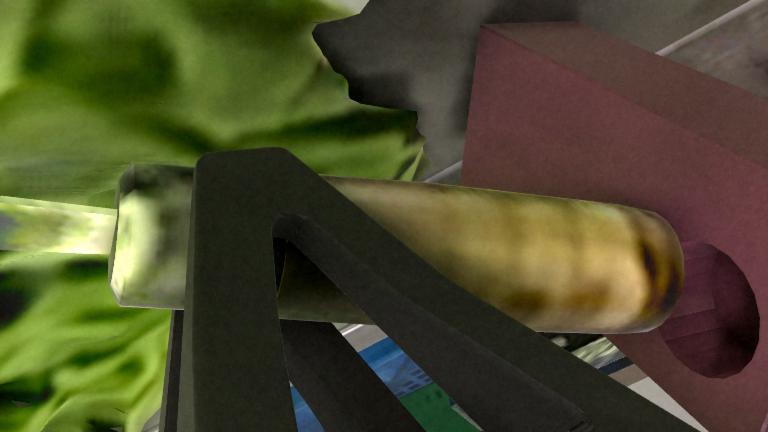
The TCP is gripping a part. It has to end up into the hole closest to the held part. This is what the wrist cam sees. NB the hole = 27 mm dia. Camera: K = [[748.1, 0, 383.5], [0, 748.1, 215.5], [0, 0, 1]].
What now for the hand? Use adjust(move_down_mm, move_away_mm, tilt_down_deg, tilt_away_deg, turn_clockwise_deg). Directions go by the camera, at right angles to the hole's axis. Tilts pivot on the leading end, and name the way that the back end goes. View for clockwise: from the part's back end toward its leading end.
adjust(9.7, -6.9, 12, 4, 0)

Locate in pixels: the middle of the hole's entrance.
[700, 309]

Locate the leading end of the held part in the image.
[645, 271]

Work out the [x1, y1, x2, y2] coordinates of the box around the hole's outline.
[651, 241, 759, 378]

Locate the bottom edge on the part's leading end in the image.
[651, 329]

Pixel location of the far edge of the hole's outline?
[654, 317]

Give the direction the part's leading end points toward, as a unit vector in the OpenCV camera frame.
[0.92, 0.09, 0.39]

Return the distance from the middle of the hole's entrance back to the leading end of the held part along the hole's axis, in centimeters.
0.48

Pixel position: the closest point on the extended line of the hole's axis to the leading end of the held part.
[682, 313]

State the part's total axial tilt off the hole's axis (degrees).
12
